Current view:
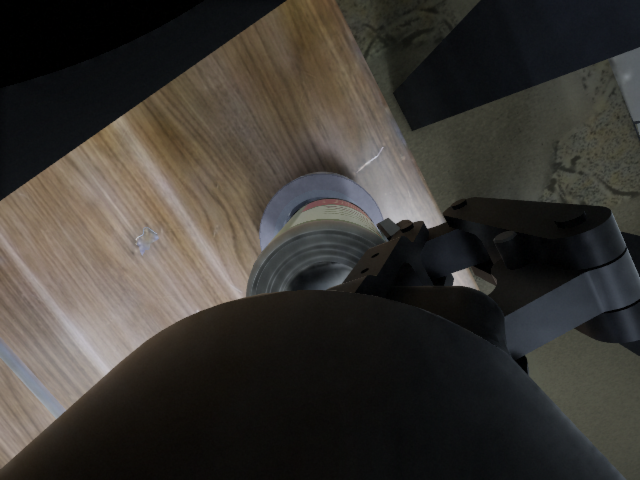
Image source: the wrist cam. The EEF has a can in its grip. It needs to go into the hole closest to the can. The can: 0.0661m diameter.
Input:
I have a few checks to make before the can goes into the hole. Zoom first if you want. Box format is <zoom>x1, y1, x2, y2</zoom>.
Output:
<zoom>250, 150, 410, 310</zoom>
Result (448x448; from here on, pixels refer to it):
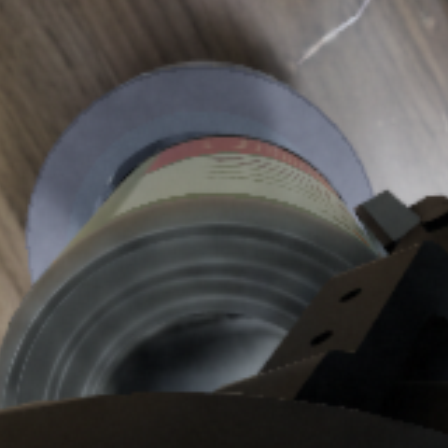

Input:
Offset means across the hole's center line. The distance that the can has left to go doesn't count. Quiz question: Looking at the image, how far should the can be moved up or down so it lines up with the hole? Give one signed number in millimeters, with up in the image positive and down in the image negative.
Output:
-5.2 mm

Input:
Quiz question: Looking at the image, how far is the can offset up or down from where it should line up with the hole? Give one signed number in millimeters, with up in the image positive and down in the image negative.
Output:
+5.2 mm

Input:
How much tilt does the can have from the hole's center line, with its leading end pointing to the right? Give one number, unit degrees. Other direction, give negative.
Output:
1

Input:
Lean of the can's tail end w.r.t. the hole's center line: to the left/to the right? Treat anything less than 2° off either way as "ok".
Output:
ok

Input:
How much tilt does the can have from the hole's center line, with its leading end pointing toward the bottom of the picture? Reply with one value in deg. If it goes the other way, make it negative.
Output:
1
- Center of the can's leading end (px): (224, 270)
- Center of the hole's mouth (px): (202, 246)
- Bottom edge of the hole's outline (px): (202, 354)
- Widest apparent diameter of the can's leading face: 272 px
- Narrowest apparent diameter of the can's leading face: 263 px
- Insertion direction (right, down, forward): [0.02, -0.23, 0.97]
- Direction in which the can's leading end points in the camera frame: [0.04, -0.21, 0.98]
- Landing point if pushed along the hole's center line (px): (222, 229)
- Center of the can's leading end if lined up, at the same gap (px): (199, 290)
